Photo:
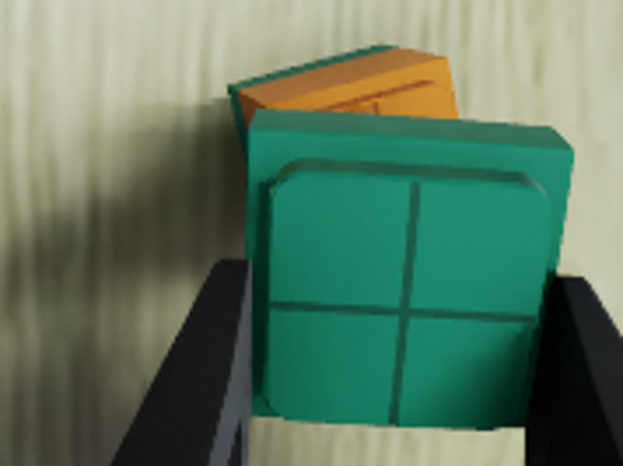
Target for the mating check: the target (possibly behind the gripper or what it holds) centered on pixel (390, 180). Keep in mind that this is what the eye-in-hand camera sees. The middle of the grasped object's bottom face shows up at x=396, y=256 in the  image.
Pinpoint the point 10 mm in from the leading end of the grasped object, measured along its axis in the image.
x=402, y=293
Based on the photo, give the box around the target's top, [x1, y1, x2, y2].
[292, 78, 476, 282]
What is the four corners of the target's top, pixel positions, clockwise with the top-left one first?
x=292, y=122, x=451, y=78, x=476, y=234, x=328, y=282
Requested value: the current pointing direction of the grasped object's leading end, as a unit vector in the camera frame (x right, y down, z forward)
[0.06, -0.44, 0.90]
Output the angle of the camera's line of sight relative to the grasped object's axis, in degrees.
22.0
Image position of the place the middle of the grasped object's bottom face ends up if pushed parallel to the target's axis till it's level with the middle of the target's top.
x=292, y=175
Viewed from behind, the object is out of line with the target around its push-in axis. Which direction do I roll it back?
Counterclockwise
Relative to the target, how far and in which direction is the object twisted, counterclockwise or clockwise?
It's twisted 14.7° clockwise.
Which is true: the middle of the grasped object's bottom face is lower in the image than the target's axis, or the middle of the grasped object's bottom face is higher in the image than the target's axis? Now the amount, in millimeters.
2 mm higher
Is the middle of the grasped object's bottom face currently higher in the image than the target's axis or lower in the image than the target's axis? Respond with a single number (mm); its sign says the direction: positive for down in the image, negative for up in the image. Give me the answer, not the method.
-2
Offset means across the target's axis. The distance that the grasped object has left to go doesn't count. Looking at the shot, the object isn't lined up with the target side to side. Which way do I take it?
Right
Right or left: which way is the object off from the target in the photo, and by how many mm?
Left, 16 mm
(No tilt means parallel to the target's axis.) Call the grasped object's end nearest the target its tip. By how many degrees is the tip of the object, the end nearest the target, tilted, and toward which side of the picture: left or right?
18.9° to the right
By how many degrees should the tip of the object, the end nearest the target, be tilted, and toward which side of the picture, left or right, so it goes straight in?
18.9° to the left
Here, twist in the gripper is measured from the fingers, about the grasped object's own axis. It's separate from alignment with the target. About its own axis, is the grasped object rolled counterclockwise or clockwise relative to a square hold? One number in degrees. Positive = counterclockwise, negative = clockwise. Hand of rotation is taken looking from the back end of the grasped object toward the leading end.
-0.3
